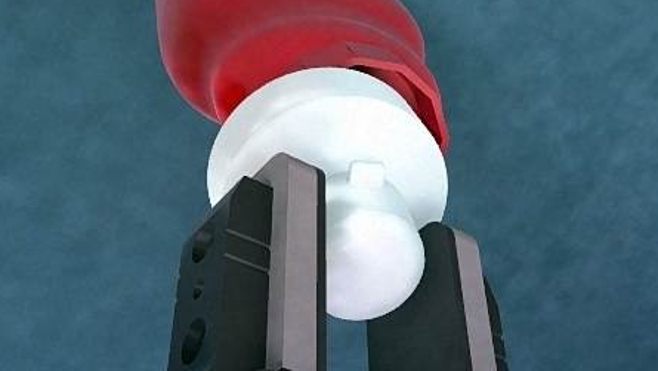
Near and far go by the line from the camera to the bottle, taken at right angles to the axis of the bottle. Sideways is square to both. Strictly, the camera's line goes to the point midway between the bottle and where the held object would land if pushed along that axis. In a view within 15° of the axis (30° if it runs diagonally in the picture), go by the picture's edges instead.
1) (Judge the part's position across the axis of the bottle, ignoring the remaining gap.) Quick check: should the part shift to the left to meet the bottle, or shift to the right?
It should shift to the right.
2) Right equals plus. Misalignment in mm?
-8.9 mm
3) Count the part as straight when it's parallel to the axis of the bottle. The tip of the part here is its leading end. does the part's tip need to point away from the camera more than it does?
yes
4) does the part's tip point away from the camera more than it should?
no
